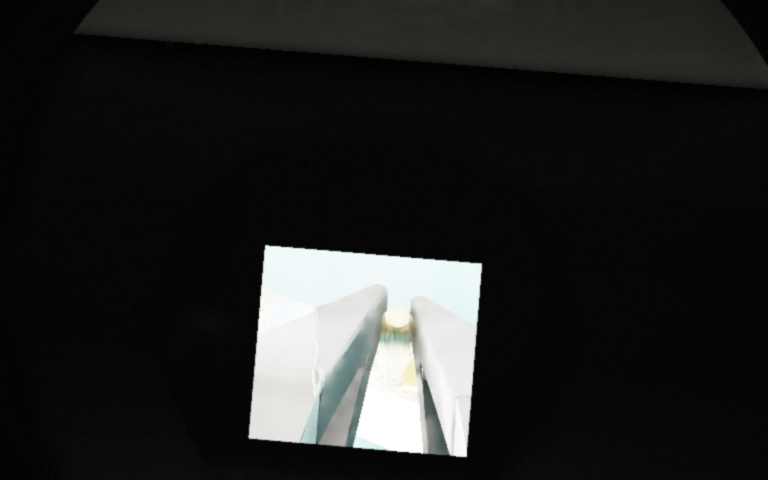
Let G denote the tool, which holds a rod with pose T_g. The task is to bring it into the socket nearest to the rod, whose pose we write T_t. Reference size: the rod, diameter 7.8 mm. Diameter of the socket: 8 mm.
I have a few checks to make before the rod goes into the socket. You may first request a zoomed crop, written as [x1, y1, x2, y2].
[340, 310, 450, 420]
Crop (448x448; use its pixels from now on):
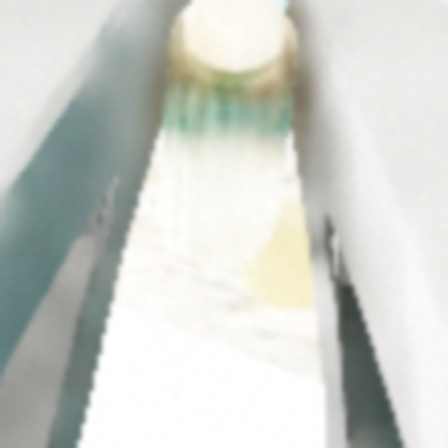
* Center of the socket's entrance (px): (297, 254)
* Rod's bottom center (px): (216, 227)
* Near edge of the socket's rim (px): (316, 307)
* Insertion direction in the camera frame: [0.17, 0.57, 0.80]
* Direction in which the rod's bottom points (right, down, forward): [-0.04, 0.60, 0.80]
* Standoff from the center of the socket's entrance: 3.6 mm
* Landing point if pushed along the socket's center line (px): (225, 251)
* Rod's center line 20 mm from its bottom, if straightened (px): (162, 79)

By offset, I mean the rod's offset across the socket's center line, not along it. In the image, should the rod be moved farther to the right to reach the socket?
Yes

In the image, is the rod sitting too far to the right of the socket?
No

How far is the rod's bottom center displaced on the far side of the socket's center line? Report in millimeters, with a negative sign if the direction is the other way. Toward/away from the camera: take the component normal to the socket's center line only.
+2.0

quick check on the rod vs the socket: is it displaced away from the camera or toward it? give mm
away from the camera, 2.0 mm

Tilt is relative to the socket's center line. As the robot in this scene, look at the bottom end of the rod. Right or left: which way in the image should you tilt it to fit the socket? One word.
right
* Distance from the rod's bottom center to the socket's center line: 4.8 mm
